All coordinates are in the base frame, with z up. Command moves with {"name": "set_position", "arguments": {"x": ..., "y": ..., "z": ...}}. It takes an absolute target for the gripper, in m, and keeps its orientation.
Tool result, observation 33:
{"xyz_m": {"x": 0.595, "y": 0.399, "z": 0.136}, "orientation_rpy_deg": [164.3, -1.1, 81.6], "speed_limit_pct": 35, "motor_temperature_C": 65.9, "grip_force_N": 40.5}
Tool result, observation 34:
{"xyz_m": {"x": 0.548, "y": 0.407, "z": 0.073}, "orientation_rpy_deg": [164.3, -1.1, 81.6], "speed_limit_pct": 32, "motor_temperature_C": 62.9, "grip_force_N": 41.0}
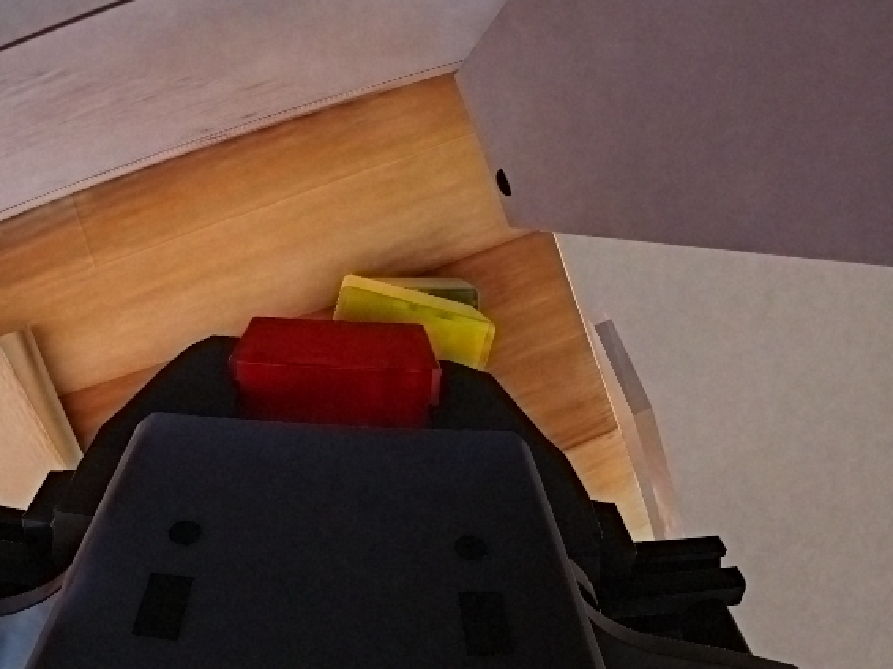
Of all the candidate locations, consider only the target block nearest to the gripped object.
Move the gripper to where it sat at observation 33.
{"name": "set_position", "arguments": {"x": 0.595, "y": 0.399, "z": 0.136}}
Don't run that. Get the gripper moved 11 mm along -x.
{"name": "set_position", "arguments": {"x": 0.537, "y": 0.407, "z": 0.073}}
